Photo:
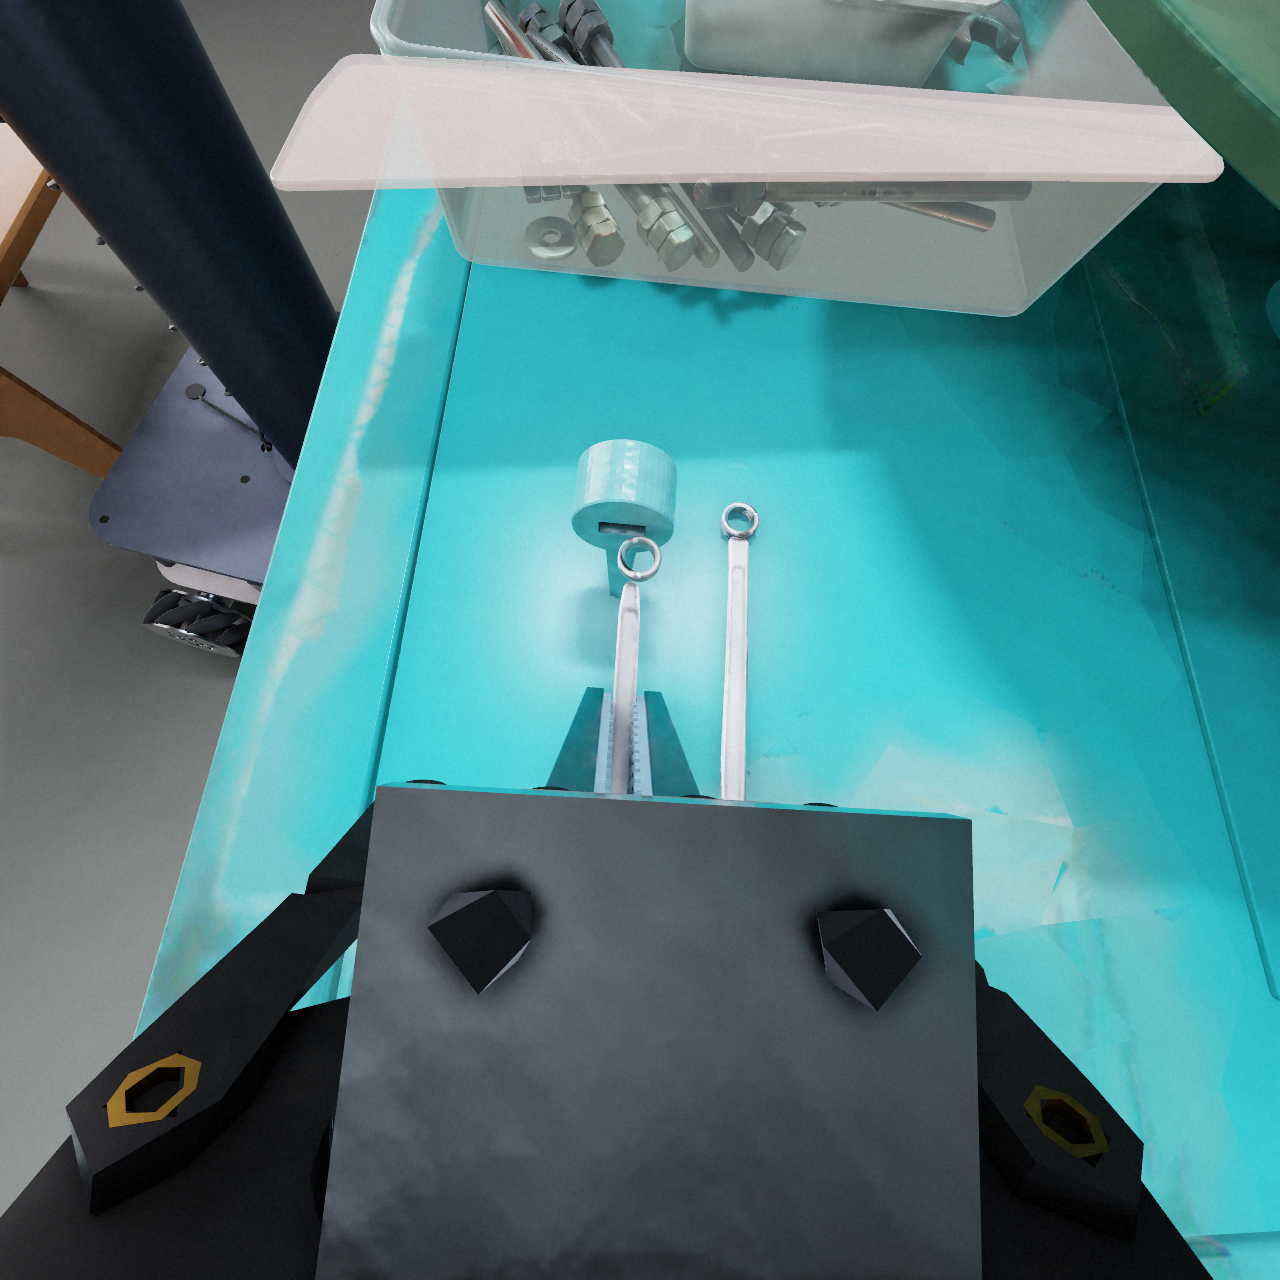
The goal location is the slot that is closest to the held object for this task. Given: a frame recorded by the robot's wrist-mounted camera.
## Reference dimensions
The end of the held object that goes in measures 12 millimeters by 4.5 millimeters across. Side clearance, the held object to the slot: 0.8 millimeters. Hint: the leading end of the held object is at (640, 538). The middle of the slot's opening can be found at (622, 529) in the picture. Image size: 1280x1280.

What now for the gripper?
Tilt the held object's back end 7.7 deg toward the camera, pivoting on its leading end. Move the held object 5 mm left. Then guide it straight in.
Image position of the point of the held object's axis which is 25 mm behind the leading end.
(635, 625)
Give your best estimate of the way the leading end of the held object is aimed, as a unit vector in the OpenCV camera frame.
[0.06, -0.98, 0.19]
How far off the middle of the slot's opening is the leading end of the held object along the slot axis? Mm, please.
2 mm
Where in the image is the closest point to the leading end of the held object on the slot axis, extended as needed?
(621, 536)
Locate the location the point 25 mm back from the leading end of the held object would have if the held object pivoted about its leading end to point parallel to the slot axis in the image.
(633, 621)
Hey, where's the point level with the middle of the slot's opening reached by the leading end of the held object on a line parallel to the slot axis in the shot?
(641, 530)
